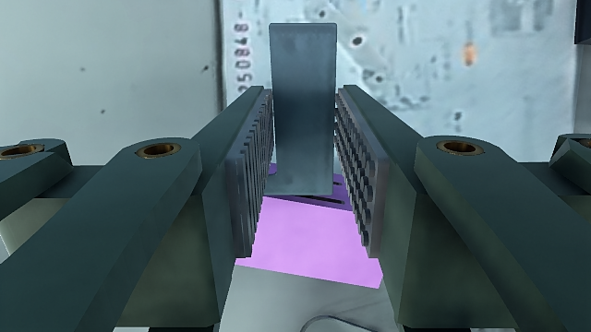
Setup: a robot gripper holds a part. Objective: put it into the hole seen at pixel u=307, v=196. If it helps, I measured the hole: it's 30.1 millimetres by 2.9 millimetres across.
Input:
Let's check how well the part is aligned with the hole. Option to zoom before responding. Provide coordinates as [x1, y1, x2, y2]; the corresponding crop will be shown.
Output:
[140, 0, 440, 300]
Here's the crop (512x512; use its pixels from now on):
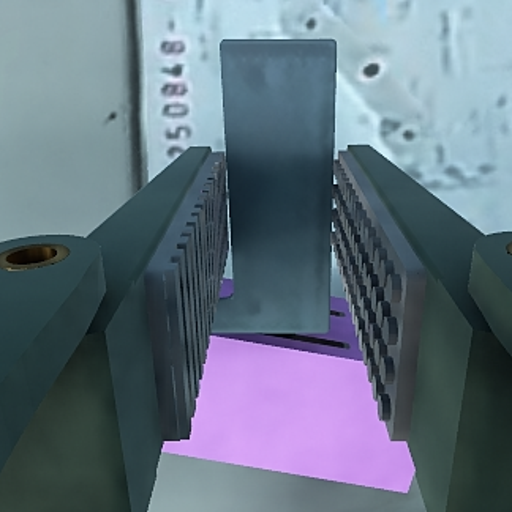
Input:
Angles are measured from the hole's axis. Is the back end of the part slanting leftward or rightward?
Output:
It slants leftward.
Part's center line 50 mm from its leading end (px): (274, 118)
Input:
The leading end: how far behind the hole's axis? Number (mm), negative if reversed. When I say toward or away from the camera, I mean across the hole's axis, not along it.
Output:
-7.9
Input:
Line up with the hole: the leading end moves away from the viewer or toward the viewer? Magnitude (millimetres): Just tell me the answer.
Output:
Away, 7.9 mm
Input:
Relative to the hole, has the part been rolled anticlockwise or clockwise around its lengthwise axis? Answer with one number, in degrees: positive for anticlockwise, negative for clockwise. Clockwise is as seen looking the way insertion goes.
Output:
3
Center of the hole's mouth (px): (286, 335)
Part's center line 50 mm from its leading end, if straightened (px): (308, 121)
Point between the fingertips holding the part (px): (279, 203)
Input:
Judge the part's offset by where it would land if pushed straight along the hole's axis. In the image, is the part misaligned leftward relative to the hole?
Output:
Yes
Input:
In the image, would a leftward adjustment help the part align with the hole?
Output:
No
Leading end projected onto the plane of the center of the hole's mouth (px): (266, 347)
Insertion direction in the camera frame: [-0.16, 0.90, 0.41]
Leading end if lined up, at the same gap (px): (288, 321)
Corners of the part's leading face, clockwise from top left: (210, 329), (327, 332), (328, 336), (209, 334)
